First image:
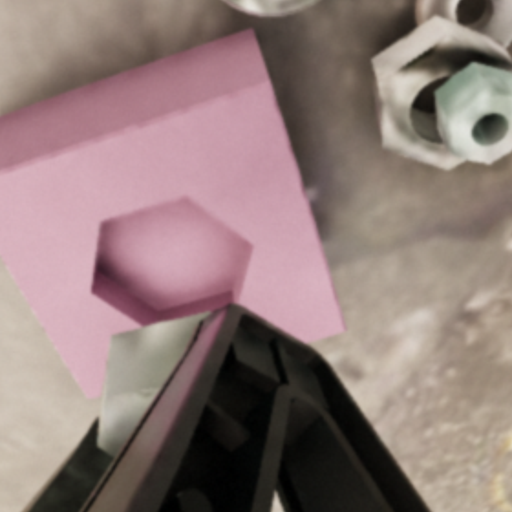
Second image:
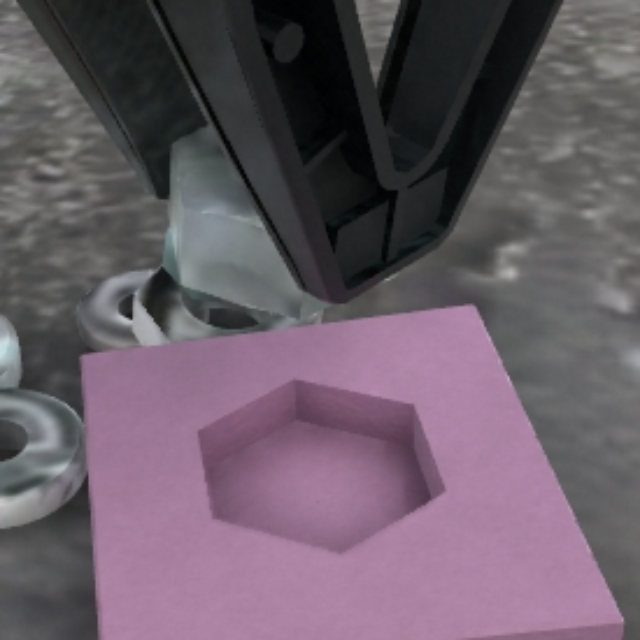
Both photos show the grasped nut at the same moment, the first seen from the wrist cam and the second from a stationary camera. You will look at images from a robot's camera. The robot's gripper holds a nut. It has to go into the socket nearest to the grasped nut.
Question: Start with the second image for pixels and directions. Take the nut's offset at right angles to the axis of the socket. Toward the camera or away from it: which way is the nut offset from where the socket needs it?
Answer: Away
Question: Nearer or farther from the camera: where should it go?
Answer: nearer
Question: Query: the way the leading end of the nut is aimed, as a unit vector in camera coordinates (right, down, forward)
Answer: [0.06, 0.78, 0.62]
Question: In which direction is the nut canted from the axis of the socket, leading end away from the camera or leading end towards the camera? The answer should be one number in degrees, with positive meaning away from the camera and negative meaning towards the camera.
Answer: 1.2
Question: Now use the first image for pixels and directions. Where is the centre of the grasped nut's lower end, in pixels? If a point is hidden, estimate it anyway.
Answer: [189, 370]
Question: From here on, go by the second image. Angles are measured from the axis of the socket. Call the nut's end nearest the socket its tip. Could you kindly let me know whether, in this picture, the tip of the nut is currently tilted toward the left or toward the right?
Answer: The tip is tilted toward the left.
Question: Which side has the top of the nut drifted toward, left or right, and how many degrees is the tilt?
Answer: Right, 6.6°
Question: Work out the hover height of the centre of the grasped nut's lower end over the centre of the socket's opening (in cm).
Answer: 2.37 cm
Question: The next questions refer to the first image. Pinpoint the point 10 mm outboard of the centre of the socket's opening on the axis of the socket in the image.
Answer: [169, 314]
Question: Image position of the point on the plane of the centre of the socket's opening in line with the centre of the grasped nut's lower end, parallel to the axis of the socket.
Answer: [187, 253]
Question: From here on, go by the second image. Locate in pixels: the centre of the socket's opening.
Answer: [315, 459]
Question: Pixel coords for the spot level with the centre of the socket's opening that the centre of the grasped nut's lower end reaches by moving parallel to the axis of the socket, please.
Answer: [289, 439]
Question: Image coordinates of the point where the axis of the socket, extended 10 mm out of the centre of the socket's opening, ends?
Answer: [312, 384]
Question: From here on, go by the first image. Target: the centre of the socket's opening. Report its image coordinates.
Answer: [170, 270]
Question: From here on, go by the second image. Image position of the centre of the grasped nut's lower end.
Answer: [278, 250]
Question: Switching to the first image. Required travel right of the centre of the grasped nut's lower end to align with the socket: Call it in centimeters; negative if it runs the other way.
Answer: -0.24
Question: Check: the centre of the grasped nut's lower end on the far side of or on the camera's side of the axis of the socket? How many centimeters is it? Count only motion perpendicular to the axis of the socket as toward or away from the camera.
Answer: Camera's side, 0.31 cm
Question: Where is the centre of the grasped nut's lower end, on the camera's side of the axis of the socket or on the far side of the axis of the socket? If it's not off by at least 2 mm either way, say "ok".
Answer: Camera's side
